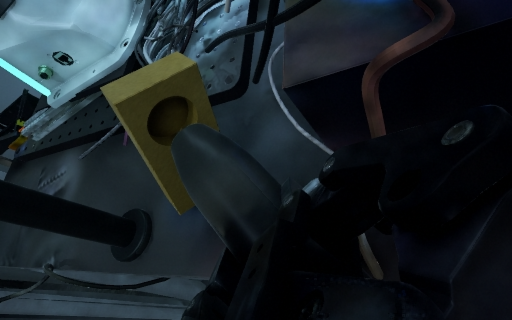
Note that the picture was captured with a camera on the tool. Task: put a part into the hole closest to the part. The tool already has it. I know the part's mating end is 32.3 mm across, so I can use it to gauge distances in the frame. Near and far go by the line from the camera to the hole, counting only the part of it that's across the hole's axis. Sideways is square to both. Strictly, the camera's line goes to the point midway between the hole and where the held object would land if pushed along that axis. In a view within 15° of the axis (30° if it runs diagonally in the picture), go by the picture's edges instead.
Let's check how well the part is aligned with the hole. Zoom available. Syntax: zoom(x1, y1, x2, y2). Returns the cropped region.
zoom(60, 40, 260, 240)
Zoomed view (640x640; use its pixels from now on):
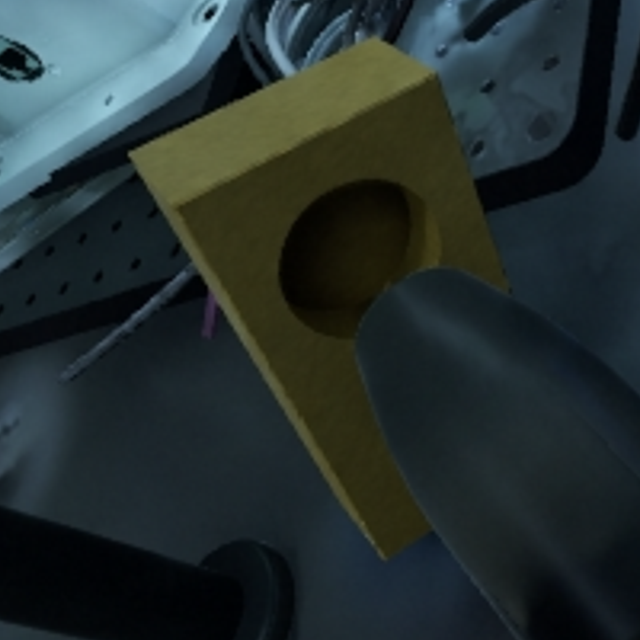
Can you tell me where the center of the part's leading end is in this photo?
(413, 319)
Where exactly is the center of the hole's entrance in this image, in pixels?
(363, 261)
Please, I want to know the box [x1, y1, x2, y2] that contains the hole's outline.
[278, 179, 440, 338]
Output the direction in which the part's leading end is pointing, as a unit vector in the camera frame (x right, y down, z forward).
[-0.63, -0.65, 0.44]
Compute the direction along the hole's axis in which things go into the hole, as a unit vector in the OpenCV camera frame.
[-0.60, -0.48, 0.64]
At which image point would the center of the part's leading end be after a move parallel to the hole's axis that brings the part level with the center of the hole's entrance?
(333, 244)
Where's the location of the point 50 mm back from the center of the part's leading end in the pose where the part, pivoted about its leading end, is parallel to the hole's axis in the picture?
(572, 467)
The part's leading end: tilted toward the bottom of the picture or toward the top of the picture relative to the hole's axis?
Up
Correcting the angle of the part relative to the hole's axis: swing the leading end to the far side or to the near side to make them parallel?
Far side
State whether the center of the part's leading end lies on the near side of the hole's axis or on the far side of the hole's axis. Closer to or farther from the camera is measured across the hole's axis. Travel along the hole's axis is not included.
Near side
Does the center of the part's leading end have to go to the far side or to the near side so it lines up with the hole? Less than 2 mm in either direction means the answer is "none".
Far side
